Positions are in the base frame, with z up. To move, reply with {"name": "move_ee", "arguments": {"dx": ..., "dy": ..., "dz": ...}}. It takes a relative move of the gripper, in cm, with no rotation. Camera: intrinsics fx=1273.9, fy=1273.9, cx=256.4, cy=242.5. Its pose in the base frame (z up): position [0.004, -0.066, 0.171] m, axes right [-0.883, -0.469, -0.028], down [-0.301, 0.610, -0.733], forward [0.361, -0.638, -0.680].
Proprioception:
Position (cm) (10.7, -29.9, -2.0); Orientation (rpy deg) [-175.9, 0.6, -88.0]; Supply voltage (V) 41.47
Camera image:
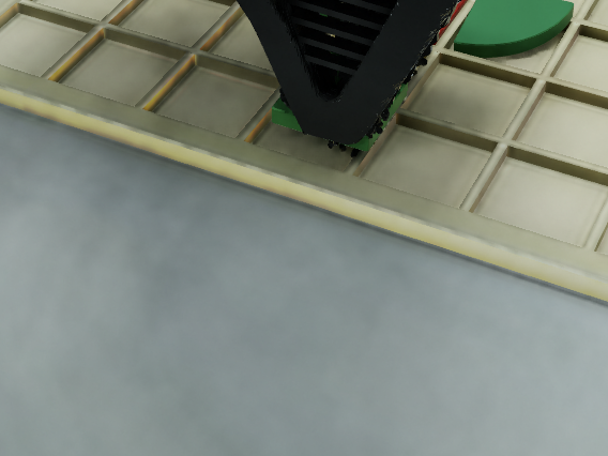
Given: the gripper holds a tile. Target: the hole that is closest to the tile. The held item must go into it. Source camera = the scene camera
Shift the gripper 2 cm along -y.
{"name": "move_ee", "arguments": {"dx": 0.0, "dy": -2.0, "dz": 0.0}}
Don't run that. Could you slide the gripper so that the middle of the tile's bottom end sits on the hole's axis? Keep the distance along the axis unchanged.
{"name": "move_ee", "arguments": {"dx": 0.5, "dy": 0.3, "dz": 0.0}}
